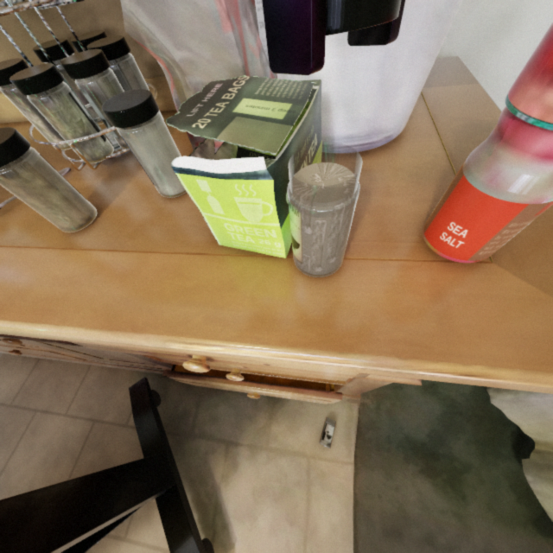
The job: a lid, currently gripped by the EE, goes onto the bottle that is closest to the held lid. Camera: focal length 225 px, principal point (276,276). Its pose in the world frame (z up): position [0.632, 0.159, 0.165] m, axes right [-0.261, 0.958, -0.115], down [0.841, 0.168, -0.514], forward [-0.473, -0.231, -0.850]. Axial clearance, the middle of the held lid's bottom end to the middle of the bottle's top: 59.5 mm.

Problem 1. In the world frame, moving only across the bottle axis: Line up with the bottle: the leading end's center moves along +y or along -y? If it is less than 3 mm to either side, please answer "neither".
neither
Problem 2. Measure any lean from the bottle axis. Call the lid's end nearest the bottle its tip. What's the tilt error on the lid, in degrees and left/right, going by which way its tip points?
2° right
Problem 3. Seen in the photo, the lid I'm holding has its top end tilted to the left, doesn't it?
Yes
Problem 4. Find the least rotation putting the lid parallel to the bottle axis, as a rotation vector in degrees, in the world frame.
[-3, 8, 0]
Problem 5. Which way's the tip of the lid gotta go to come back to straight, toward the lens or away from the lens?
Away
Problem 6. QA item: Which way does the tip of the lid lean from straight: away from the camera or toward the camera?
The tip leans 8° toward the camera.
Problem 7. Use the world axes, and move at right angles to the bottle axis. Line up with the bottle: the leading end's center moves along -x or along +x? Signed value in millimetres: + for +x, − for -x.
+13.4
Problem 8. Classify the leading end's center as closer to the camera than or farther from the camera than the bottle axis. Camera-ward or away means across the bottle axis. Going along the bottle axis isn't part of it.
farther
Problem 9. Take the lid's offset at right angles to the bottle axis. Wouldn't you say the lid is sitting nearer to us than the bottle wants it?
No
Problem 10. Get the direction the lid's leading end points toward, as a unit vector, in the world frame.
[0.14, 0.06, -0.99]
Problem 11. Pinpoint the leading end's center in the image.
(335,27)
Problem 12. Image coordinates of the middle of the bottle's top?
(323,181)
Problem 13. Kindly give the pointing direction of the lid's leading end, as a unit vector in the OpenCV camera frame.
[0.13, 0.63, 0.76]
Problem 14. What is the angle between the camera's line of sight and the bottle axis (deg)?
54°
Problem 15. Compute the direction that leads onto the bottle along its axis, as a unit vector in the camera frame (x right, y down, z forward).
[0.11, 0.51, 0.85]
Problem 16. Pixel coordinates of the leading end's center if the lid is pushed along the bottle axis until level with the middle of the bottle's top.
(324,167)
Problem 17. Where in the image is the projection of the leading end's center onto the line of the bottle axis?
(333,39)
